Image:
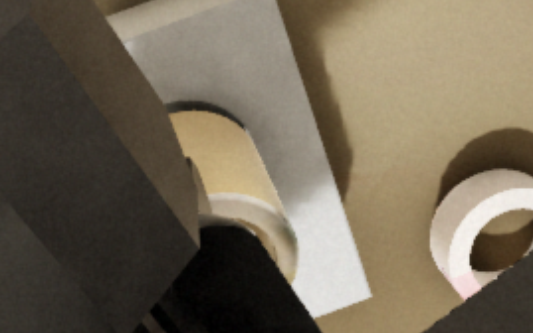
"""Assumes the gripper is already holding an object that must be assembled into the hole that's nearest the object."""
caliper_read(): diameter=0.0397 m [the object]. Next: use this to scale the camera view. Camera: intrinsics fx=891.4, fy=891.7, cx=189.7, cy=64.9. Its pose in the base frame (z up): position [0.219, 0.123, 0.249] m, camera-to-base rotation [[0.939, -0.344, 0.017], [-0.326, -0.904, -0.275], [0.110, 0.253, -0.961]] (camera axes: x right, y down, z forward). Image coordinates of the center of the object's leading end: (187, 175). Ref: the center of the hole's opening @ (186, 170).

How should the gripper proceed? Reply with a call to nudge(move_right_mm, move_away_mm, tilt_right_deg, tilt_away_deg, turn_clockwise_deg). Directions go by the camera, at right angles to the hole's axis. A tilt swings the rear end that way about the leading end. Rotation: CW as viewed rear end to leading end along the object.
nudge(0.1, 2.9, -1, -11, 0)
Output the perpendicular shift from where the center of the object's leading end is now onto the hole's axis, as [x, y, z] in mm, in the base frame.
[-0.1, -2.9, 0.0]
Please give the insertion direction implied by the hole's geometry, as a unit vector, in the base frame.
[0.00, 0.00, -1.00]
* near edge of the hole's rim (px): (167, 103)
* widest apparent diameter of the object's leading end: 147 px
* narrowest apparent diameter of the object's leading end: 123 px
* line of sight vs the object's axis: 34°
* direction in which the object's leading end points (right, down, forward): [-0.17, -0.42, 0.89]
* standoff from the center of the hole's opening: 11.1 mm
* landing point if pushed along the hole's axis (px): (183, 161)
